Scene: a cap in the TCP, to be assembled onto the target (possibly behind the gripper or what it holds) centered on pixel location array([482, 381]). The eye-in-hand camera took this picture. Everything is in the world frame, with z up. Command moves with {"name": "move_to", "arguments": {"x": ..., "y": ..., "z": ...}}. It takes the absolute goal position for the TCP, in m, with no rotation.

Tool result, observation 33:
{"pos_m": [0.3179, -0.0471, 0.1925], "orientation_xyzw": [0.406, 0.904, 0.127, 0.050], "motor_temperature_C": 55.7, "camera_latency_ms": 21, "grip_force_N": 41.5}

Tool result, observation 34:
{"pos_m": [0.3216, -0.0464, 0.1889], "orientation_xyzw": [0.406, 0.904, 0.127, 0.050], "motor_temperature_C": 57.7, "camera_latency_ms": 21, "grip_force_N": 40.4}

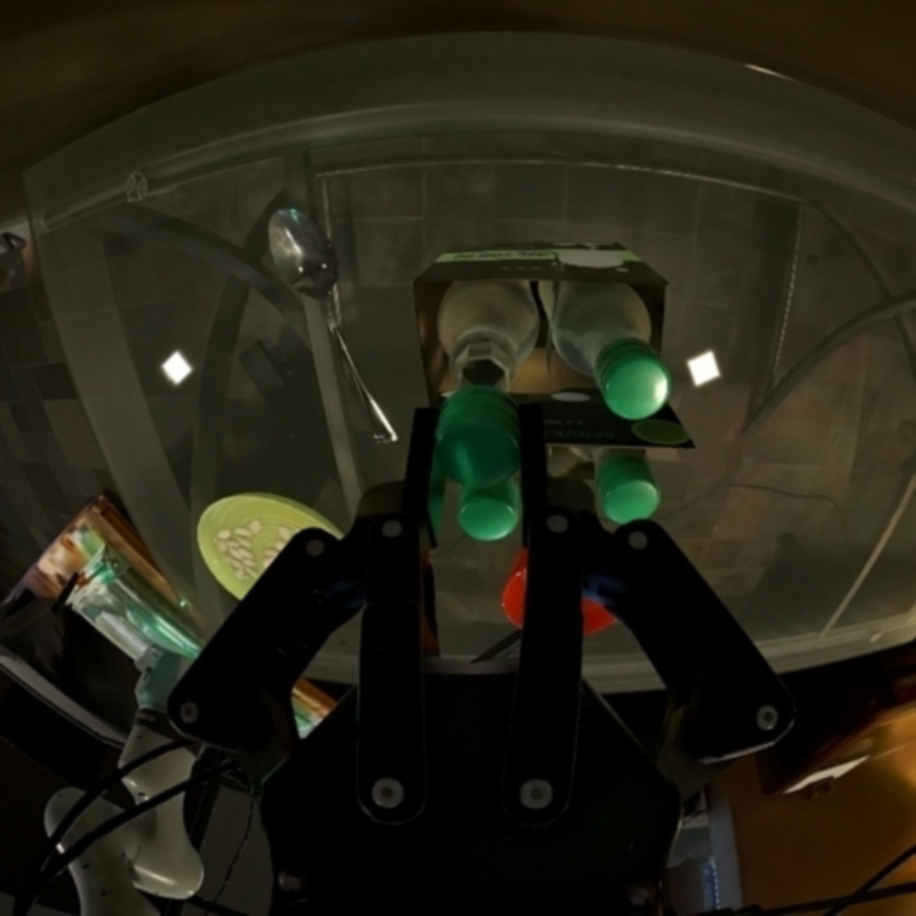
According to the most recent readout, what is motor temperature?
57.7 C
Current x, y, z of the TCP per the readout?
[0.3216, -0.0464, 0.1889]
